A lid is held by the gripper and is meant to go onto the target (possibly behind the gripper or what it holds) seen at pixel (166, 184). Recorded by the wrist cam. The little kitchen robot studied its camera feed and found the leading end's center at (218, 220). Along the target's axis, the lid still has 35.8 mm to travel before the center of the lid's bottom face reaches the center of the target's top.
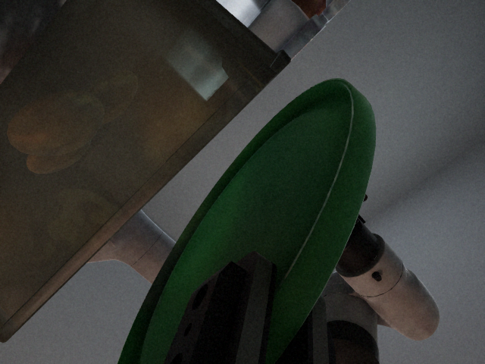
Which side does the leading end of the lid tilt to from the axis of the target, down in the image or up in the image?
down

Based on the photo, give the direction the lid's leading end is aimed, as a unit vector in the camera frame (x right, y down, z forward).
[-0.79, -0.57, -0.21]

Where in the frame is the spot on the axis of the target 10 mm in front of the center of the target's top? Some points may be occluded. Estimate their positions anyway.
(178, 195)

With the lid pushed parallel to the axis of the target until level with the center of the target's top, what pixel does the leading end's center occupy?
(173, 177)
